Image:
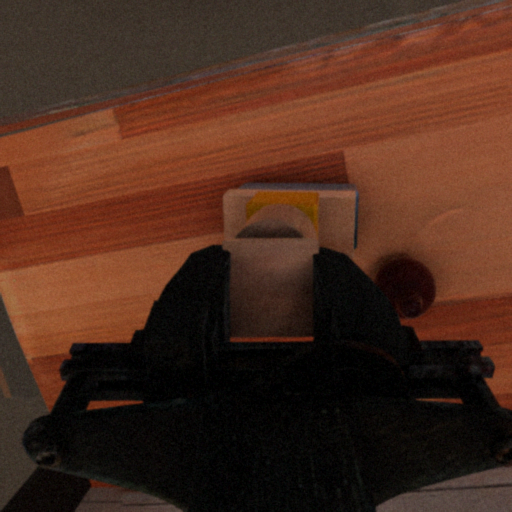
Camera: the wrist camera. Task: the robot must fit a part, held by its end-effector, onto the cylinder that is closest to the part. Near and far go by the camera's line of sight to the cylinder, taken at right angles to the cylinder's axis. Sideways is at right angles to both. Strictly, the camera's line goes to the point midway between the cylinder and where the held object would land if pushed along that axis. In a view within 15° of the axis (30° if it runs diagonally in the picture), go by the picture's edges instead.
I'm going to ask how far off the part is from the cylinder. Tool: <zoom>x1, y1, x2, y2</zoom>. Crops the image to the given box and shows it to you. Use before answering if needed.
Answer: <zoom>170, 160, 370, 360</zoom>
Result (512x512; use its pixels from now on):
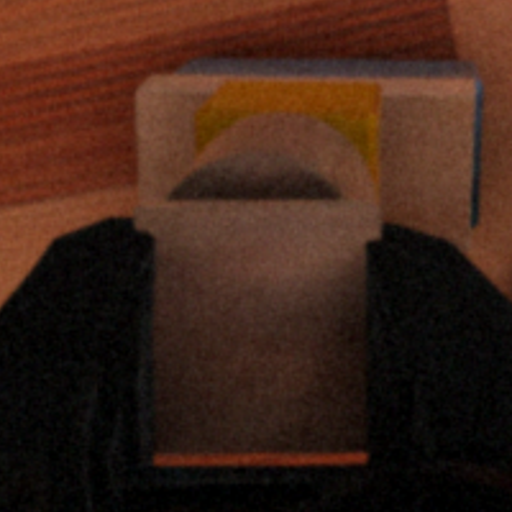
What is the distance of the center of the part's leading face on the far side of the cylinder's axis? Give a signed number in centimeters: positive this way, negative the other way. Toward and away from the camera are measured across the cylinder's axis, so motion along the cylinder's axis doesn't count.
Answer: 0.5
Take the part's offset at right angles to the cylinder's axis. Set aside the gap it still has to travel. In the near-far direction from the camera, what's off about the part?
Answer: It's too far from the camera.
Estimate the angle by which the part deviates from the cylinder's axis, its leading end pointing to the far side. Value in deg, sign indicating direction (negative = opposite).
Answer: 14
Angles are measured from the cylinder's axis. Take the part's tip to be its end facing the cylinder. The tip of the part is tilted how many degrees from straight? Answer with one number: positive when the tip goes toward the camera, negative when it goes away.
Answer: -14°
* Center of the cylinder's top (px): (256, 261)
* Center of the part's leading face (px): (256, 314)
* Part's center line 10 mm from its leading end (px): (258, 325)
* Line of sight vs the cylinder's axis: 19°
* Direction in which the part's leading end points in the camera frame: [0.01, -0.09, 1.00]
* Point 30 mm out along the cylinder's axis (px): (219, 342)
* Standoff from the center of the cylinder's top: 0.6 cm
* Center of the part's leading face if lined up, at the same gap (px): (250, 274)
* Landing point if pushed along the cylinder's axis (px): (262, 300)
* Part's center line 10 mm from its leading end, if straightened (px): (245, 341)
